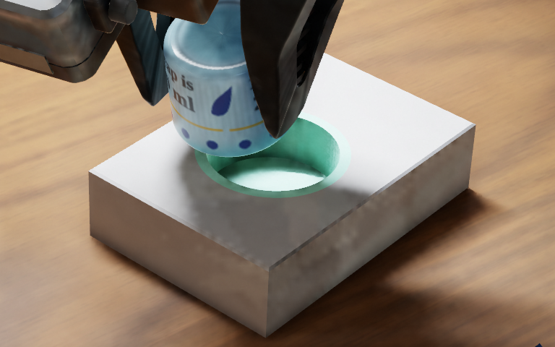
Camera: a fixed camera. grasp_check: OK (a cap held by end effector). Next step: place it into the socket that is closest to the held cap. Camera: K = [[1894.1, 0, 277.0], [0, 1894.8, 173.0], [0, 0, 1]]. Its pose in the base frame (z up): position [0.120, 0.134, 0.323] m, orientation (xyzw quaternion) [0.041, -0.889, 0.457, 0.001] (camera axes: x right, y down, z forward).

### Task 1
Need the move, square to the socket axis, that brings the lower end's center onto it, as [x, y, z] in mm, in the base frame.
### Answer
[-10.9, 0.7, 0.0]

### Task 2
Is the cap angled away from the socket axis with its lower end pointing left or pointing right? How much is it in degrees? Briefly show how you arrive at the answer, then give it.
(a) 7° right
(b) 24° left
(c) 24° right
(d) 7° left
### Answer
Lower end at [235, 113]
30 mm back along its center line: [223, 34]
If it were straight, that would be at [237, 18]
The difference has a component of 13.9 px left
At about 3.81 px/mm, that's 13.9 / 3.81 = 3.6 mm
Its top leans asin(3.6 / 30) = 7° that way, so its lower end points right
Answer: a

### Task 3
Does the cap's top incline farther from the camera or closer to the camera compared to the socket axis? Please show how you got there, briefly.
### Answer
If it were straight, the cap would be seen about 56° from end-on
It's seen about 44° from end-on
Its top leans 56 - 44 = 12° closer to the camera, so its lower end points farther from the camera
Answer: Closer

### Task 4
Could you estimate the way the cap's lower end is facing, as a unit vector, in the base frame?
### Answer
[-0.11, -0.23, -0.97]

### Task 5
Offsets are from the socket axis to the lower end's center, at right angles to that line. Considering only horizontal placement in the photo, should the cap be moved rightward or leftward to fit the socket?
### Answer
It should be moved rightward.

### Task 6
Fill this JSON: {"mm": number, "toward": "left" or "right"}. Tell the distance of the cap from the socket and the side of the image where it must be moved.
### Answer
{"mm": 10.8, "toward": "right"}

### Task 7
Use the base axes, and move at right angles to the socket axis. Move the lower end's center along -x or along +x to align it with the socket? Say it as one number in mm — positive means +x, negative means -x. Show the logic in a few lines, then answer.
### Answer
Move right ≈ 10.8 mm, along [-1.00, -0.06, 0.00]
Move farther from the camera ≈ -1.3 mm, along [0.06, -1.00, 0.00]
x: 10.8 × -1.0 + -1.3 × 0.06 = -10.9 mm
Answer: -10.9

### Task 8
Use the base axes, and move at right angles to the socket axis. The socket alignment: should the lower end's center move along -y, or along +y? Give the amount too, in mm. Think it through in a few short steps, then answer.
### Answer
Move right ≈ 10.8 mm, along [-1.00, -0.06, 0.00]
Move farther from the camera ≈ -1.3 mm, along [0.06, -1.00, 0.00]
y: 10.8 × -0.06 + -1.3 × -1.0 = 0.7 mm
Answer: 0.7 mm +y

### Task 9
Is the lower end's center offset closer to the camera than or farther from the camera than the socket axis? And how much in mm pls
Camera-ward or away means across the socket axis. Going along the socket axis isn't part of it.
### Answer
1.3 mm farther

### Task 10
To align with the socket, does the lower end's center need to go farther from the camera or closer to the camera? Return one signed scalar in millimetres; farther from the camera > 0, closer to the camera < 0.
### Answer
-1.3

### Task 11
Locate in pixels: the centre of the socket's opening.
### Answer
[273, 151]

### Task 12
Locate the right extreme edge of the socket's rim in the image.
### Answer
[340, 153]

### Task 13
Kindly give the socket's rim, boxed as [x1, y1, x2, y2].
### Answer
[205, 113, 339, 191]

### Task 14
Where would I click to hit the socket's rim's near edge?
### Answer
[272, 190]

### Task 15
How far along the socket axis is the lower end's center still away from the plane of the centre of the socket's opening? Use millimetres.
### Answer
11.2 mm

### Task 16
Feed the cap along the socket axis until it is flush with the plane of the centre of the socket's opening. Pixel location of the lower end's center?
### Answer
[233, 146]

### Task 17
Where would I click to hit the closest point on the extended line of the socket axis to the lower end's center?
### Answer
[274, 117]
